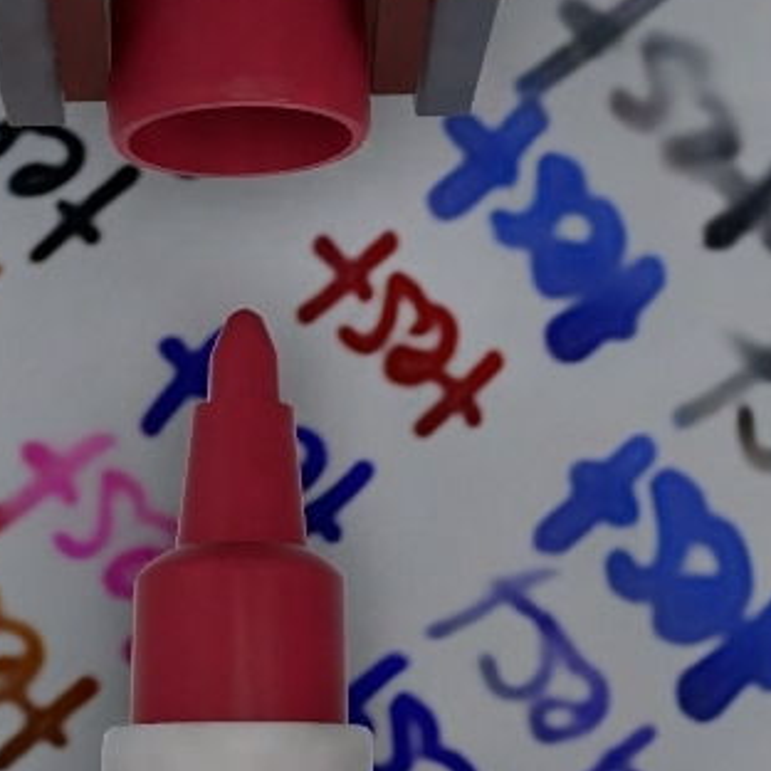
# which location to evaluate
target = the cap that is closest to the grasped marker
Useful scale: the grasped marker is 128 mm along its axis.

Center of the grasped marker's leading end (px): [245, 305]
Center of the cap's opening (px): [240, 141]
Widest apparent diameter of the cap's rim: 225 px
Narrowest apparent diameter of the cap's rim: 68 px
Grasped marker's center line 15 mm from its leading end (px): [241, 536]
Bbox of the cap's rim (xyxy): [127, 105, 353, 174]
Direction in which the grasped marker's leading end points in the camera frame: [-0.01, -0.97, 0.24]
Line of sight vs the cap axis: 72 degrees
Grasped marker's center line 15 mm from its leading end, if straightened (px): [254, 536]
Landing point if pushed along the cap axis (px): [240, 177]
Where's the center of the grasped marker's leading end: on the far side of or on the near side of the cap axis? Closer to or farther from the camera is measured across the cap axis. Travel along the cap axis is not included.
Far side
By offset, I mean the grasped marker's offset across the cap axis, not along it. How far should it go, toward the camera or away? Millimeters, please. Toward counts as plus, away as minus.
+7.6 mm
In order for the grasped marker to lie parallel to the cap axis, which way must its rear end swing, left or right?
Right
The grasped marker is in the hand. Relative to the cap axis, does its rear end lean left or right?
Left
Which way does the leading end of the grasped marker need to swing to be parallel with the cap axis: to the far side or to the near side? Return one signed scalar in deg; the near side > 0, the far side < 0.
1
